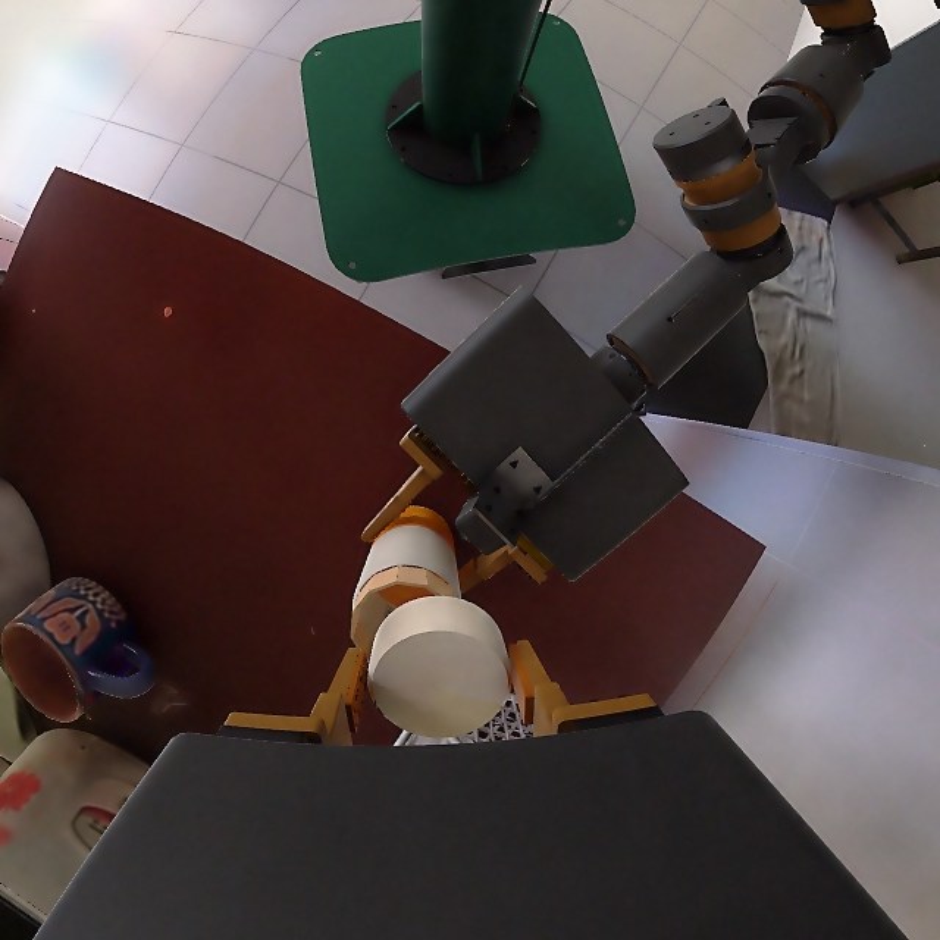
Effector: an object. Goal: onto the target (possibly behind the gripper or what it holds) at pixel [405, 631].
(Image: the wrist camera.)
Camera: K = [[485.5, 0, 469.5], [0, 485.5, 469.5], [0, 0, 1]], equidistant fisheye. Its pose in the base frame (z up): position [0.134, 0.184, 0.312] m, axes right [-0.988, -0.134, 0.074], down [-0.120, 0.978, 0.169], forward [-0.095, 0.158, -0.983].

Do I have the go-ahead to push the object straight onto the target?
No. Move the object 14 mm to the left and 1 mm further from the camera. Then push it straight on.
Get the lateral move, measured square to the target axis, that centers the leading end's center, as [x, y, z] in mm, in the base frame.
[13.9, 2.1, 0.0]
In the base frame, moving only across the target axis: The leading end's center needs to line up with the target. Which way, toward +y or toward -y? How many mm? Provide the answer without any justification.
+y, 2 mm
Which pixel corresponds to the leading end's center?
[438, 654]
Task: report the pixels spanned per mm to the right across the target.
2.3
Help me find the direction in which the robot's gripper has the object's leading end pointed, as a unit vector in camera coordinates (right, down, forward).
[-0.07, -0.18, 0.98]
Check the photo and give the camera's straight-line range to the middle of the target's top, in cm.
21.1 cm
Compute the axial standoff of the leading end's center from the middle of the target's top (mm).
19 mm
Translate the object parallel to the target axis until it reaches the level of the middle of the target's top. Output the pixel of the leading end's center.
[438, 631]
